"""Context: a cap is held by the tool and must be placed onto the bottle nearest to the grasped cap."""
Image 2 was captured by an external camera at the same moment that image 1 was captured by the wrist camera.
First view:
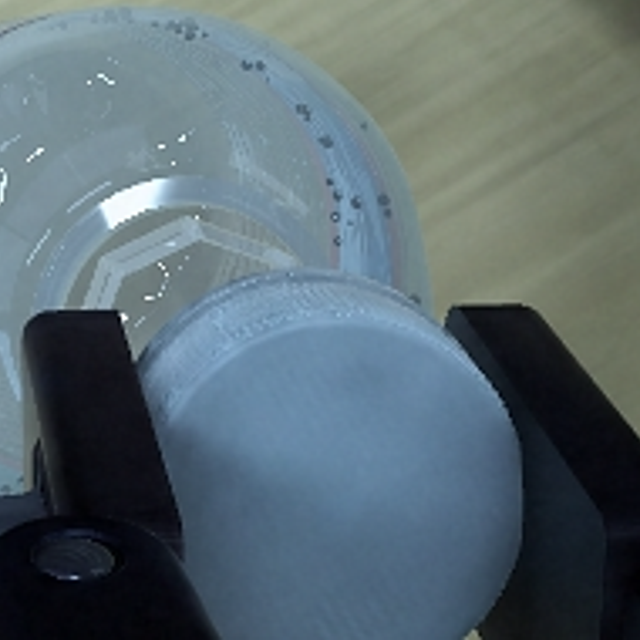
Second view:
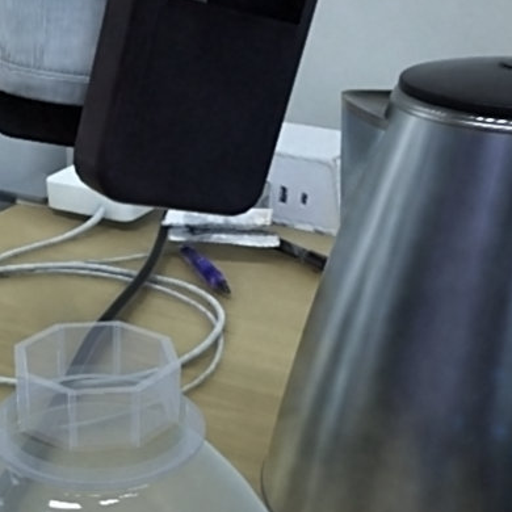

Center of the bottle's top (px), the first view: (206, 352)
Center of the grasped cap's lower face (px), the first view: (299, 456)
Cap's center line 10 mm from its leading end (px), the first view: (328, 495)
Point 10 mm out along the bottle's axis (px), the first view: (224, 370)
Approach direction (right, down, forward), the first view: [-0.01, 0.00, 1.00]
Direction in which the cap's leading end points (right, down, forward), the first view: [-0.01, -0.07, 1.00]
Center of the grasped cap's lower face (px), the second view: (106, 85)
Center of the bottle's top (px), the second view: (95, 355)
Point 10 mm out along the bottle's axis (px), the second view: (95, 286)
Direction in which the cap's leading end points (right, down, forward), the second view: [-0.06, 0.88, 0.48]
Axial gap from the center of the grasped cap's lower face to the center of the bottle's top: 34.7 mm
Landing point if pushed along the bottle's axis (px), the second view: (107, 347)
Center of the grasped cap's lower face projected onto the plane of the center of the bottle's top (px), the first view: (223, 380)
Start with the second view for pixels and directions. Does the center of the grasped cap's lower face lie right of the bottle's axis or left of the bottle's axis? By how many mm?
Right, 1.6 mm
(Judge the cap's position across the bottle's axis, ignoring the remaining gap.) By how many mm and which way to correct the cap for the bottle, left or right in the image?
1.6 mm left
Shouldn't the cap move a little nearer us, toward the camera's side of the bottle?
Yes
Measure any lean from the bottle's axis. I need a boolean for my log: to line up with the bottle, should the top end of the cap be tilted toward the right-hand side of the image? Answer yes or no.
no
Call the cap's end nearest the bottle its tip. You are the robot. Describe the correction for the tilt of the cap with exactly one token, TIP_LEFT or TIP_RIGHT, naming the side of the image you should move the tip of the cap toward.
TIP_RIGHT
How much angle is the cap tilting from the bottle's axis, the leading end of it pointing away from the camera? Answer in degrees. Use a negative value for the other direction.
-2.0
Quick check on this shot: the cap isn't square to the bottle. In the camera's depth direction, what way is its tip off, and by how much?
Toward the camera, 2.0°
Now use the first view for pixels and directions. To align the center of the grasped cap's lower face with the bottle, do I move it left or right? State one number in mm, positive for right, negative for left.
-1.5
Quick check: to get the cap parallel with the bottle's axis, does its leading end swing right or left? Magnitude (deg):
Right, 0.2°
